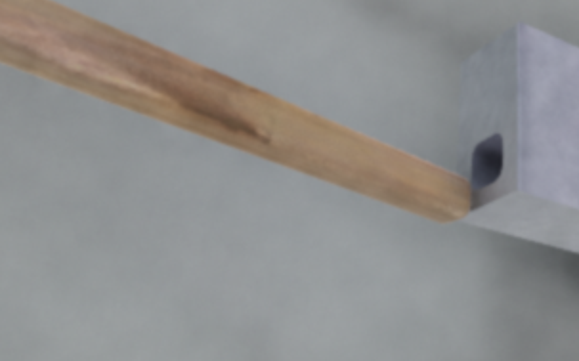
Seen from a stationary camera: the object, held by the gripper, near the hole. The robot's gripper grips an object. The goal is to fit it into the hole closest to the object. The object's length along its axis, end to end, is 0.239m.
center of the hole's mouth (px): (486, 161)
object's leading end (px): (459, 203)
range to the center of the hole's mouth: 13.0 cm
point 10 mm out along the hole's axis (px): (436, 145)
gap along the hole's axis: 1 mm
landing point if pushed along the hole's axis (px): (464, 204)
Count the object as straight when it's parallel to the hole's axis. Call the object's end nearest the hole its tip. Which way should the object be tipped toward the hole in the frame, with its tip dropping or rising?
rising
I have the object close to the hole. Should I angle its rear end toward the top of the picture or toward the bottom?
Bottom
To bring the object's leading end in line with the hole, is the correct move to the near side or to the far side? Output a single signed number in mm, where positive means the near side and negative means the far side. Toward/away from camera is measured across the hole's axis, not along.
3
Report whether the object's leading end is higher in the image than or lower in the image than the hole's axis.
lower
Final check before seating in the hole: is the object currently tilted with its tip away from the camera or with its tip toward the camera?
It is tilted with its tip 8° away from the camera.
